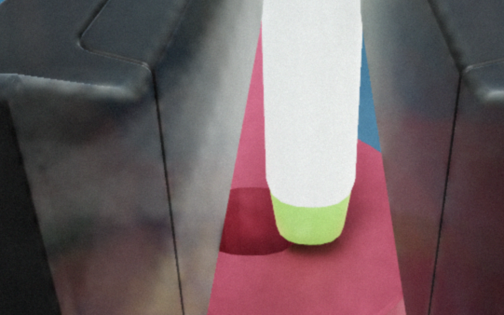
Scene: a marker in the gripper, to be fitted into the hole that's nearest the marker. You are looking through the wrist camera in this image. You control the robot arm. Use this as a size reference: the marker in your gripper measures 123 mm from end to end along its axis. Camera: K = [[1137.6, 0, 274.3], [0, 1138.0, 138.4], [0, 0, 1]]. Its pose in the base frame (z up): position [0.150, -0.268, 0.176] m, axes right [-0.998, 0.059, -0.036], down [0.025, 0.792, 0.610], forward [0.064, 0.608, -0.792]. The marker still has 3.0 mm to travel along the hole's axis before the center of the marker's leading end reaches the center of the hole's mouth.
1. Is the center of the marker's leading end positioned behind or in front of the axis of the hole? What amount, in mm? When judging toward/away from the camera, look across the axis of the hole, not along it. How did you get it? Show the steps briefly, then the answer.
Leading end at (310, 222), hole at (251, 220)
Gap along the axis ≈ 3.0 mm
Pushed straight in, it lands at (310, 238)
Its miss has a component of 19.3 px toward the viewer
Scale that way ≈ 4.83 px/mm
Offset = 19.3 / 4.83 = 4.0 mm
Answer: In front, 4.0 mm

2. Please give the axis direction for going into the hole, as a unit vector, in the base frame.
[0.04, 1.00, 0.00]

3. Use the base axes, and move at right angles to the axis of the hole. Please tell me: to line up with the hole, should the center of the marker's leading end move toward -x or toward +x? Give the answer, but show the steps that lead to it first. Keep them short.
Move to the right ≈ -8.1 mm, along [-1.00, 0.04, -0.04]
Move away from the viewer ≈ 4.0 mm, along [0.04, 0.00, -1.00]
x: -8.1 × -1.0 + 4.0 × 0.04 = 8.3 mm
Answer: +x

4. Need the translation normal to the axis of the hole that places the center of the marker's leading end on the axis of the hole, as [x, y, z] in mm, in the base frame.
[8.3, -0.4, -3.7]

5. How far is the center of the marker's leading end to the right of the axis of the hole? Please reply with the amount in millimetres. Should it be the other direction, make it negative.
8.1

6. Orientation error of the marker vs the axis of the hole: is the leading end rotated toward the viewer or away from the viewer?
Away

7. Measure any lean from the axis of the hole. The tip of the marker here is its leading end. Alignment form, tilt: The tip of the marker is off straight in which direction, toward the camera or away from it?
The tip is off straight by 9° away from the camera.

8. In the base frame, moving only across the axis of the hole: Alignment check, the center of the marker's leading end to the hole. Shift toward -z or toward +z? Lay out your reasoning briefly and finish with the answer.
Move to the right ≈ -8.1 mm, along [-1.00, 0.04, -0.04]
Move away from the viewer ≈ 4.0 mm, along [0.04, 0.00, -1.00]
z: -8.1 × -0.04 + 4.0 × -1.0 = -3.7 mm
Answer: -z
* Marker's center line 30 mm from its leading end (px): (311, 59)
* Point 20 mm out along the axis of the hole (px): (247, 105)
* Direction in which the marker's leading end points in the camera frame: [0.02, 0.69, 0.72]
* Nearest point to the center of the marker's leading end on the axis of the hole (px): (251, 204)
